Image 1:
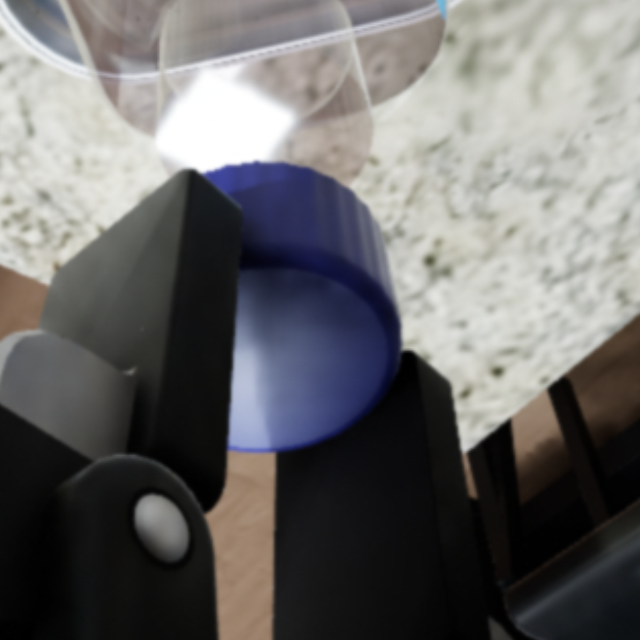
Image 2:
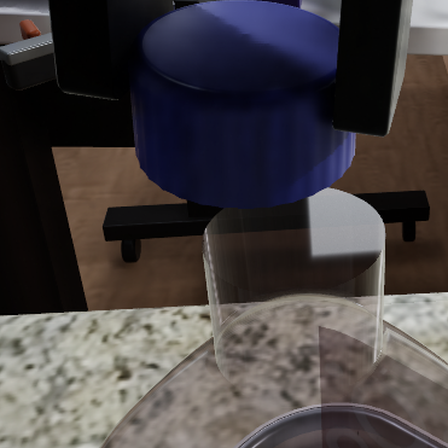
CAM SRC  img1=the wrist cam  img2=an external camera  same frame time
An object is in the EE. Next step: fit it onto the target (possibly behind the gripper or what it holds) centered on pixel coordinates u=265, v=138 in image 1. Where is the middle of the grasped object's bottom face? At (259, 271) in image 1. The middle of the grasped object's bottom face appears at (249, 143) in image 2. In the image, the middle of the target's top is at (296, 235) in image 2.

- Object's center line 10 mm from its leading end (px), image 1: (264, 324)
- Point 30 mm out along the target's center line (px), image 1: (283, 313)
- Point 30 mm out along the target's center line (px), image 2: (287, 42)
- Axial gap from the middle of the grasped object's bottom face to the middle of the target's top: 9 mm
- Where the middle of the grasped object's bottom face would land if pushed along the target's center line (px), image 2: (253, 191)
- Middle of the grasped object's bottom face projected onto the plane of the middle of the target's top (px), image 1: (256, 226)
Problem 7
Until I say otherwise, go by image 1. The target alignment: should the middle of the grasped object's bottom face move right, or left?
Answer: Right
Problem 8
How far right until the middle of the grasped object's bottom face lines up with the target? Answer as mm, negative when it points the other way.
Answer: 2
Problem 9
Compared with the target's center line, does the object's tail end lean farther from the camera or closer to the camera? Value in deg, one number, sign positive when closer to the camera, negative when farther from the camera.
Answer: 5
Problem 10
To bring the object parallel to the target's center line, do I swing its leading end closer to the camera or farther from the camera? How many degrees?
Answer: 5° closer
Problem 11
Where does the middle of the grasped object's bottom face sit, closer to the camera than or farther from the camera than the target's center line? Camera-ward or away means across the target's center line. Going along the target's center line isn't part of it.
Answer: Farther
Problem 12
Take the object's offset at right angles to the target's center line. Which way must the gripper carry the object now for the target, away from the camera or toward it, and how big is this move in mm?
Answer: Toward the camera, 13 mm.
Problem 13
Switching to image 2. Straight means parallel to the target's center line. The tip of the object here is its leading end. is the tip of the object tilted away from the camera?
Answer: yes
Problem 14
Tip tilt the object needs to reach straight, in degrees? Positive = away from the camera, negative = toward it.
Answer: -4°
